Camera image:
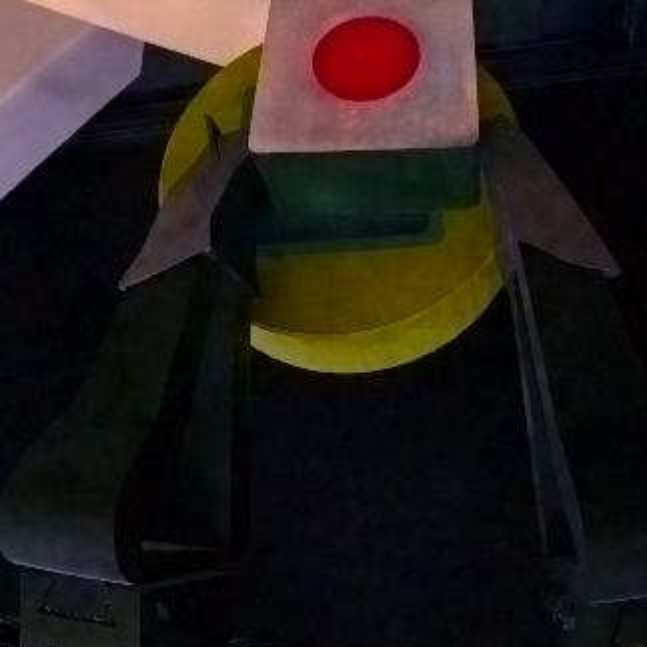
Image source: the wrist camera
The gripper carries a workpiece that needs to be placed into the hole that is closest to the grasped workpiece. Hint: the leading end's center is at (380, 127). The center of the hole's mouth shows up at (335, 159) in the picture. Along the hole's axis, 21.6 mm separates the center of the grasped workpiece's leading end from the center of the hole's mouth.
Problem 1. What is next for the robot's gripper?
Turn the workpiece 3° counterclockwise, as seen from its rear end. Shift the workpiece 1.05 cm left and 0.96 cm away from the camera. Then push it straight in.

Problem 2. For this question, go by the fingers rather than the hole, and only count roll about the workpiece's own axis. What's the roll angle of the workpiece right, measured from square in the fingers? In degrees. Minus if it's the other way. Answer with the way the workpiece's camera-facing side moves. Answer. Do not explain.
-2

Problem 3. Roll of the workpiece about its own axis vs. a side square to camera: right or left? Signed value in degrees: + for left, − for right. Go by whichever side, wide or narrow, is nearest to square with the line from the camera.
+11

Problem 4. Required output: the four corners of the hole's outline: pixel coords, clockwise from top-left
(255, 95), (419, 80), (429, 232), (243, 245)

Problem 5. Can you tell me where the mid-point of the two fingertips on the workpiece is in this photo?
(371, 111)

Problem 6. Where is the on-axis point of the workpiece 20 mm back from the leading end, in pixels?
(366, 61)

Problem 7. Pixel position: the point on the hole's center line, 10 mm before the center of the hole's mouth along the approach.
(327, 134)

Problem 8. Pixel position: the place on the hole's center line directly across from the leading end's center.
(317, 102)

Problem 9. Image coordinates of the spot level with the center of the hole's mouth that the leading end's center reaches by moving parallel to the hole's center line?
(392, 183)

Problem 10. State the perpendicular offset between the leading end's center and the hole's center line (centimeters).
1.42 cm
